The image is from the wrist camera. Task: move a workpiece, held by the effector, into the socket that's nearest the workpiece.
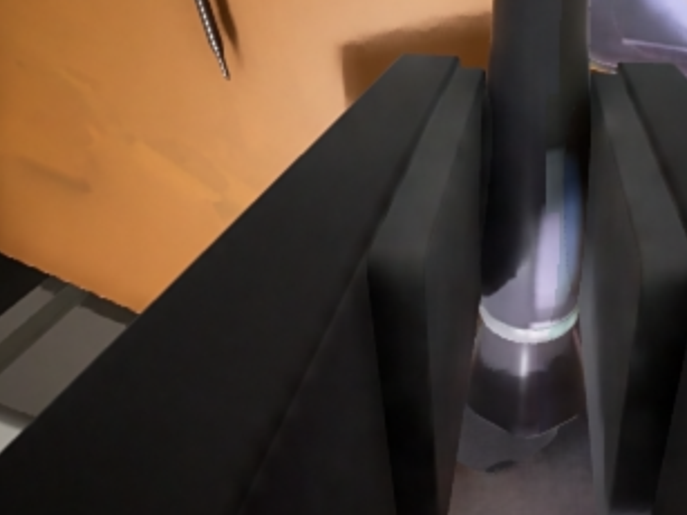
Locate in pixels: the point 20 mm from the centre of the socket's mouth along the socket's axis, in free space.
(481, 299)

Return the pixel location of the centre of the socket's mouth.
(494, 407)

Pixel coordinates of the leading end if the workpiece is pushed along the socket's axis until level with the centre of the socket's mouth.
(527, 403)

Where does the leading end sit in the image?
(526, 388)

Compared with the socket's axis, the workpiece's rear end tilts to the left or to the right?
right

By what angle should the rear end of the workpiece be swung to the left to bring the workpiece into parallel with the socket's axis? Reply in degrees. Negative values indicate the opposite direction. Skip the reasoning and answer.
4.7

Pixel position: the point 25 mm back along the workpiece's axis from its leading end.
(531, 242)

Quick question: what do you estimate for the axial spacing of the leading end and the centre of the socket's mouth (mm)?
3.1 mm

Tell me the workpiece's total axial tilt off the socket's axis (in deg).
4.7 degrees
